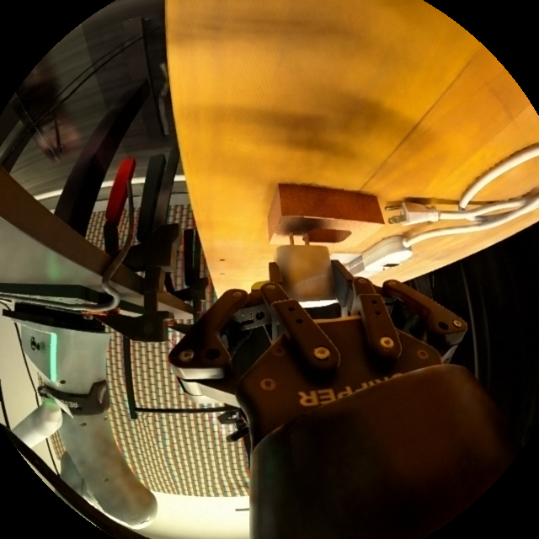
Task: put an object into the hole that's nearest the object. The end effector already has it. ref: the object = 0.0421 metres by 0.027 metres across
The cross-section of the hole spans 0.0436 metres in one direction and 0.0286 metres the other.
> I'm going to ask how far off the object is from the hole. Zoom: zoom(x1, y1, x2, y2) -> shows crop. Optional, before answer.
zoom(160, 170, 350, 360)
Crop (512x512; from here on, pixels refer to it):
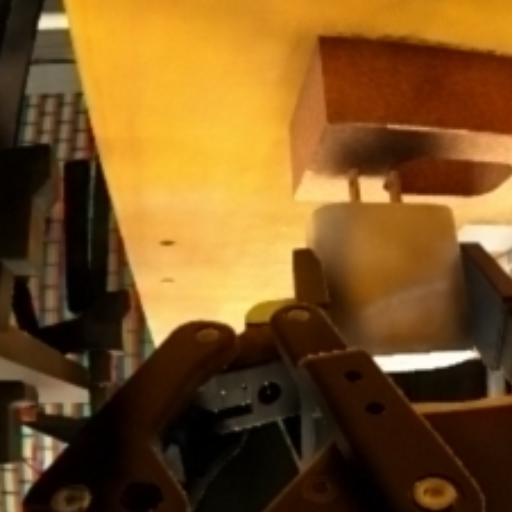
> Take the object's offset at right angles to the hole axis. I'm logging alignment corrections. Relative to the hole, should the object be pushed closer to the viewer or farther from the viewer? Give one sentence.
It should be pushed farther from the viewer.
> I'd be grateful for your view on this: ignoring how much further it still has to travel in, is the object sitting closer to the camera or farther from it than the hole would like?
closer
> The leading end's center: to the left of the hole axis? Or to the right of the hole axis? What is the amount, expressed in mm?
Left, 24.2 mm
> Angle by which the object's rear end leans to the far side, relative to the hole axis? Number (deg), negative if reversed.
-1
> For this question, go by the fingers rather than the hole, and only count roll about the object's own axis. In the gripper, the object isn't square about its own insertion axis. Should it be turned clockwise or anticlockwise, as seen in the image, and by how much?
anticlockwise, 10°
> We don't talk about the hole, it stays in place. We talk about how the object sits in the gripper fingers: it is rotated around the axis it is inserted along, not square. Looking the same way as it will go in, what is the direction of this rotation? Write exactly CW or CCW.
CW
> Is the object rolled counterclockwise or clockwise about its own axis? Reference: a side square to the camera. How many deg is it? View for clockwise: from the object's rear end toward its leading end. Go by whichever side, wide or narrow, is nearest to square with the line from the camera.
Clockwise, 21°
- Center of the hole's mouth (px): (449, 179)
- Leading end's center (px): (372, 171)
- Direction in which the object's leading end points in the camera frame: [-0.07, -0.95, 0.30]
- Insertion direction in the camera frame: [-0.06, -0.96, 0.28]
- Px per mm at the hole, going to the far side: 1.2
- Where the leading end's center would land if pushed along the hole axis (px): (370, 161)
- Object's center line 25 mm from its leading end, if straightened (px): (381, 251)
